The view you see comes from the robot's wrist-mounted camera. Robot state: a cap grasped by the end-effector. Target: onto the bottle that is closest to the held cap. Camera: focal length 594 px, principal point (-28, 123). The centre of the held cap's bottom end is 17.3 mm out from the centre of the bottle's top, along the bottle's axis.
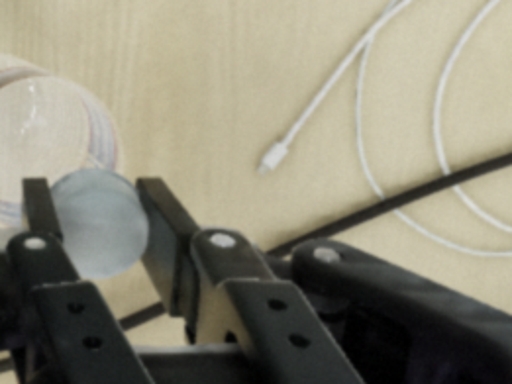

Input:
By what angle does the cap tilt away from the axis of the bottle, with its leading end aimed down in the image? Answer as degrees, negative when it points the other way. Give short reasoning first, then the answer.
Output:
Leading end at (91, 215)
10 mm back along its center line: (97, 232)
If it were straight, that would be at (102, 228)
The difference has a component of 4.2 px down in the image
At about 3.57 px/mm, that's 4.2 / 3.57 = 1.2 mm
Its tail end leans asin(1.2 / 10) = 7° that way, so its leading end points up in the image
Answer: -7
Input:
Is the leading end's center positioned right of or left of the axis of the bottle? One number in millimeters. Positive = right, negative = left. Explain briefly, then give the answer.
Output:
Leading end at (91, 215), bottle at (75, 196)
Gap along the axis ≈ 17.3 mm
Pushed straight on, it lands at (74, 196)
Its miss has a component of 1.3 px left
Scale that way ≈ 3.15 px/mm
Offset = 1.3 / 3.15 = 0.4 mm
Answer: -0.4
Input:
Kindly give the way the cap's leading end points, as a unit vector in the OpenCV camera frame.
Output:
[0.02, -0.30, 0.95]
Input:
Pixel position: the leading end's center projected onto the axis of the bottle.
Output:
(92, 215)
